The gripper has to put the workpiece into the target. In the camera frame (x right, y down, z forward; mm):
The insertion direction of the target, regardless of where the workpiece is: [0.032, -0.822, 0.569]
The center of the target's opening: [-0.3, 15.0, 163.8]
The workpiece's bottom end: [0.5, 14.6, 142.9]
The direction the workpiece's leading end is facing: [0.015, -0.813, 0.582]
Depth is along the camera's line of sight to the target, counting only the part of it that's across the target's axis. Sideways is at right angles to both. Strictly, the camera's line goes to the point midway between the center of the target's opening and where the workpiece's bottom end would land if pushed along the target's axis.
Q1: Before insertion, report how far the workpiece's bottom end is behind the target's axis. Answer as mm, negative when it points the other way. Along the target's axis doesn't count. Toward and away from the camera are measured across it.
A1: -17.5

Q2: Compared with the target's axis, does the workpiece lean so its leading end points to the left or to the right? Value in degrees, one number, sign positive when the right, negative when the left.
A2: -0.9

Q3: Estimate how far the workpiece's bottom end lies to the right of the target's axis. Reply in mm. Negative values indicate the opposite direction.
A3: +0.8

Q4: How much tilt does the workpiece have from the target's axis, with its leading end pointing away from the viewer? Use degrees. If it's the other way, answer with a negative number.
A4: +0.9
